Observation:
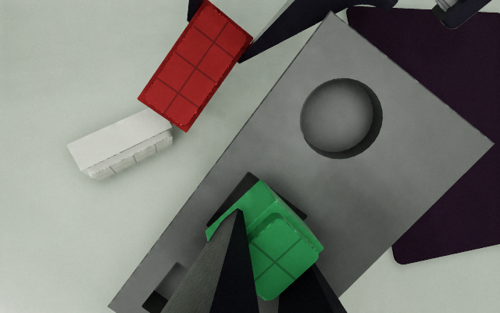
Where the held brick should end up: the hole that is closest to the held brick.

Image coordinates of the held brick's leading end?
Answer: [257, 226]
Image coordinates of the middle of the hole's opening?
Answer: [255, 220]
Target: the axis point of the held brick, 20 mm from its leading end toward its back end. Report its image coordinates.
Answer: [271, 255]
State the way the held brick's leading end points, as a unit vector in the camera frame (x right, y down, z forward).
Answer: [-0.25, -0.33, 0.91]
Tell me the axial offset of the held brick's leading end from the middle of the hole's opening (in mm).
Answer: 10.4 mm
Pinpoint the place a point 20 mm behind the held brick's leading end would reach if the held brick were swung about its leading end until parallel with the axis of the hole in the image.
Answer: [252, 251]
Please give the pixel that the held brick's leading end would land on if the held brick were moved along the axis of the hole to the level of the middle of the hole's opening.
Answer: [258, 216]
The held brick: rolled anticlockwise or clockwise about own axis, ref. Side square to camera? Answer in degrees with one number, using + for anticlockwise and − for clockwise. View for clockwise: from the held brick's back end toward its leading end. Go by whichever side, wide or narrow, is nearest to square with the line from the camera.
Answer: 18
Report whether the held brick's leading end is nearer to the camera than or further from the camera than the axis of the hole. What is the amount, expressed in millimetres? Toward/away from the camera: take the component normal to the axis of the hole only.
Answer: Nearer, 2.1 mm
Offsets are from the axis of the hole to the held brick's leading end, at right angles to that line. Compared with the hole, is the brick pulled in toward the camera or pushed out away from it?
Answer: Pulled in
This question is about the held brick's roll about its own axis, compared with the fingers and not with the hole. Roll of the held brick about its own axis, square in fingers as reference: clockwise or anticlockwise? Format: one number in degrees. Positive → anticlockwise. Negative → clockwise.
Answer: -10
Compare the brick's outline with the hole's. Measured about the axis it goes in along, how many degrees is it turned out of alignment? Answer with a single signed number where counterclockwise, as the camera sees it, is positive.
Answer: -11 degrees
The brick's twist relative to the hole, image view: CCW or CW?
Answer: CW
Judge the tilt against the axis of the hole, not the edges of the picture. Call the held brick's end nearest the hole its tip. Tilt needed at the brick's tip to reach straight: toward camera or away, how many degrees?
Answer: Away, 3°
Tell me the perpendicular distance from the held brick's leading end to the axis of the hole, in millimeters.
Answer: 2.4 mm
